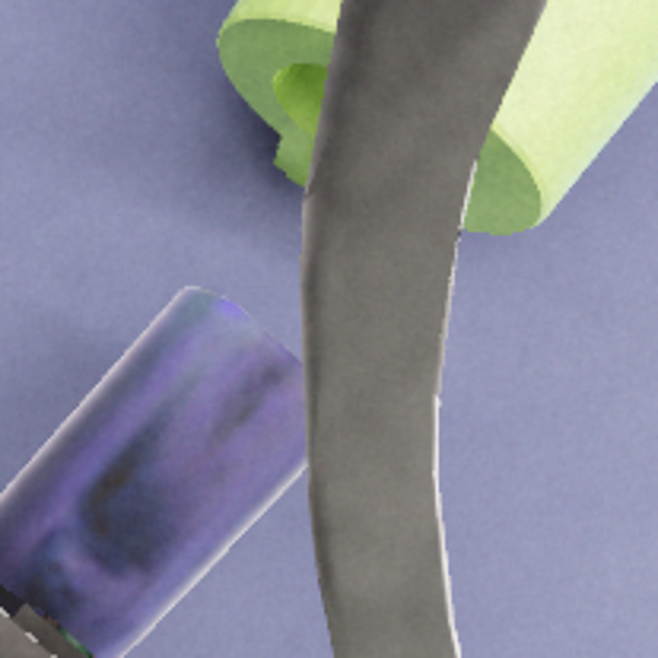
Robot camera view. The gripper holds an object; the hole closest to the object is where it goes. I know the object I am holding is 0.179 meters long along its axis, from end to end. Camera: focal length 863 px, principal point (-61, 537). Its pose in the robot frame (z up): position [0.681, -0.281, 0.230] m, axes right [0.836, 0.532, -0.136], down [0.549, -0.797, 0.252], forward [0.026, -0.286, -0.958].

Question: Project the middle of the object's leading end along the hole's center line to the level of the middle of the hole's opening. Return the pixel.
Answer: (416, 149)
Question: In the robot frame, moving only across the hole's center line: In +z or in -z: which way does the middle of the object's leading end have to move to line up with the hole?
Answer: -z
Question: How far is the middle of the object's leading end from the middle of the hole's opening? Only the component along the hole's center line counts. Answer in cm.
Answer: 3.5 cm
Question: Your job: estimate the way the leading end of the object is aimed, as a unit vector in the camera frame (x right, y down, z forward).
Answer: [0.65, -0.74, -0.19]
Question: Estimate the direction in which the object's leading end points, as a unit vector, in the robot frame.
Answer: [0.13, 0.99, -0.09]
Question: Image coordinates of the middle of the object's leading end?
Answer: (264, 353)
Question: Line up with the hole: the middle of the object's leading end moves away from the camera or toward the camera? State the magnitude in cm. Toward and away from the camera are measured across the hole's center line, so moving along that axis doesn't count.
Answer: Away, 0.5 cm
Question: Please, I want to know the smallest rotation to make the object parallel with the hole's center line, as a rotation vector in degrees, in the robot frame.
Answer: [5, 0, 7]
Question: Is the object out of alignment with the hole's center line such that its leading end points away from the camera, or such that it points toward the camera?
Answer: Away
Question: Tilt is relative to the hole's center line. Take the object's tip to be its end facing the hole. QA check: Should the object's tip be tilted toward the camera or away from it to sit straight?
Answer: The tip should be tilted 7° toward the camera.
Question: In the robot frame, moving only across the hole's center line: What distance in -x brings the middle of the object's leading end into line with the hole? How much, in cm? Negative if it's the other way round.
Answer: +0.6
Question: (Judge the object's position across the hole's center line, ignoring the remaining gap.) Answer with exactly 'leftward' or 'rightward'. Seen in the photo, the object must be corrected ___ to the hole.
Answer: leftward
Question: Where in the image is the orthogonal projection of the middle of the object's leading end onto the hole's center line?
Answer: (225, 331)
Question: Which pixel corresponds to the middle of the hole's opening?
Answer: (368, 133)
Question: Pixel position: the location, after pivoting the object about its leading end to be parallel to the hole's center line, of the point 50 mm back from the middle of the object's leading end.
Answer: (80, 600)
